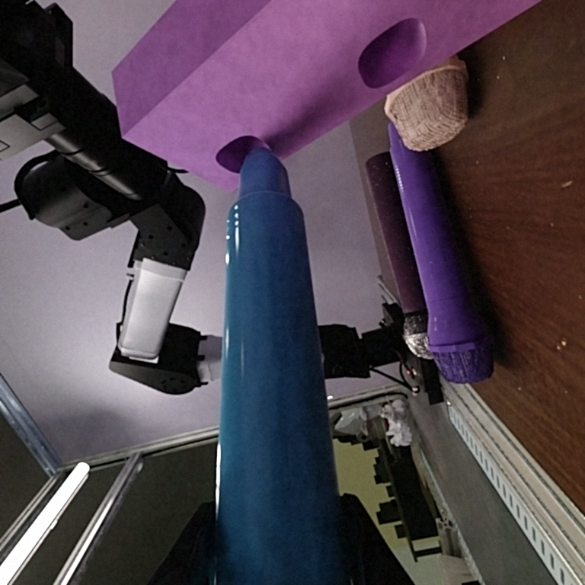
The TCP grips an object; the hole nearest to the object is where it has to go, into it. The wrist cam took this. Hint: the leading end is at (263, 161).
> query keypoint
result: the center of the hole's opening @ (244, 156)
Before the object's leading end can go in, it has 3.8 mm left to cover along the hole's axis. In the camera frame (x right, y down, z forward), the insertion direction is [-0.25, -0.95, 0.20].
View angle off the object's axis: 39 deg
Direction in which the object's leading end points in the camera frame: [-0.07, -0.88, 0.47]
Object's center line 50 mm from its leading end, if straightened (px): (288, 257)
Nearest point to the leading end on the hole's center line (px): (245, 162)
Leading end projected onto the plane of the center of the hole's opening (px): (261, 155)
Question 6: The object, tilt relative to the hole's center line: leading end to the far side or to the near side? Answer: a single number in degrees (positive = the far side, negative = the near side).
17
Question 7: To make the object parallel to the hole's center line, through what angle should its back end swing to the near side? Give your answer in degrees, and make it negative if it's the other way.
-17
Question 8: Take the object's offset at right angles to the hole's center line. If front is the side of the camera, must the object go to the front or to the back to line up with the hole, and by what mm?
To the front, 2.6 mm.
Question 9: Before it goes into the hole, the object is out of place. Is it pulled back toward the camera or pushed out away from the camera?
Pushed out
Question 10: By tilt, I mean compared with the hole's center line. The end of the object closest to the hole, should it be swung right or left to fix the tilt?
It should be swung left.
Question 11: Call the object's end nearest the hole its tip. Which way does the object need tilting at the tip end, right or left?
Left
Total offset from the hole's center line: 8.8 mm
